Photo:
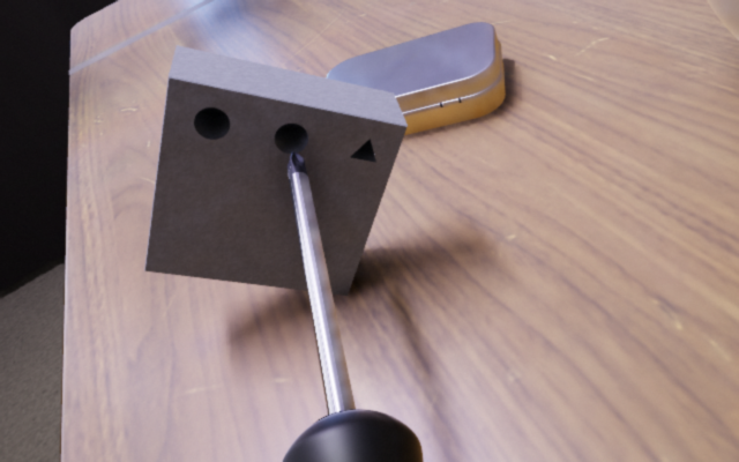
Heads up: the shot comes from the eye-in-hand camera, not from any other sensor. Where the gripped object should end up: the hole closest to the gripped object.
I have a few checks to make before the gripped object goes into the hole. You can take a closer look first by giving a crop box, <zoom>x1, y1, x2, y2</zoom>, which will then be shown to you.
<zoom>230, 80, 350, 200</zoom>
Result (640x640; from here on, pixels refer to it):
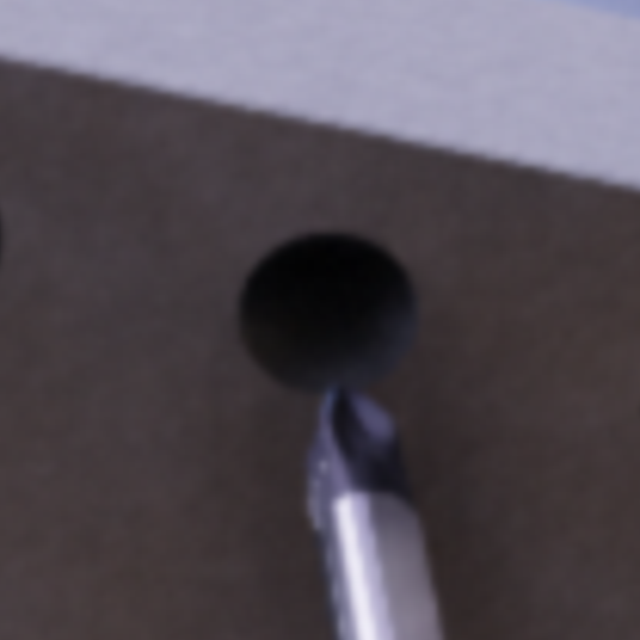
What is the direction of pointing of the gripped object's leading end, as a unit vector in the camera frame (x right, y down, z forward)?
[-0.19, -0.66, 0.73]
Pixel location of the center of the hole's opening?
(328, 315)
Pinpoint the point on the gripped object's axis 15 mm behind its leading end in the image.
(369, 544)
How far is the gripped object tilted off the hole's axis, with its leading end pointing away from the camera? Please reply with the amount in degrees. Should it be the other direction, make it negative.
-6
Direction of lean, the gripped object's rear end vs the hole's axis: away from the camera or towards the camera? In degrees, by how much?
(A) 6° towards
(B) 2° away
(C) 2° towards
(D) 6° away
D
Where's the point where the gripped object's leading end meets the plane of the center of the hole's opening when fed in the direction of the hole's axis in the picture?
(339, 374)
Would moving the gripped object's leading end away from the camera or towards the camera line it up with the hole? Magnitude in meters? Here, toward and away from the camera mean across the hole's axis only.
Towards, 0.0041 m
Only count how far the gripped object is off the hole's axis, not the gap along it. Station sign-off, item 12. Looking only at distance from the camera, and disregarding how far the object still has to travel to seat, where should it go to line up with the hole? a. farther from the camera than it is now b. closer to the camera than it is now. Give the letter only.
b
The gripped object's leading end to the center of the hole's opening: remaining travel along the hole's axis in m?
0.0026 m
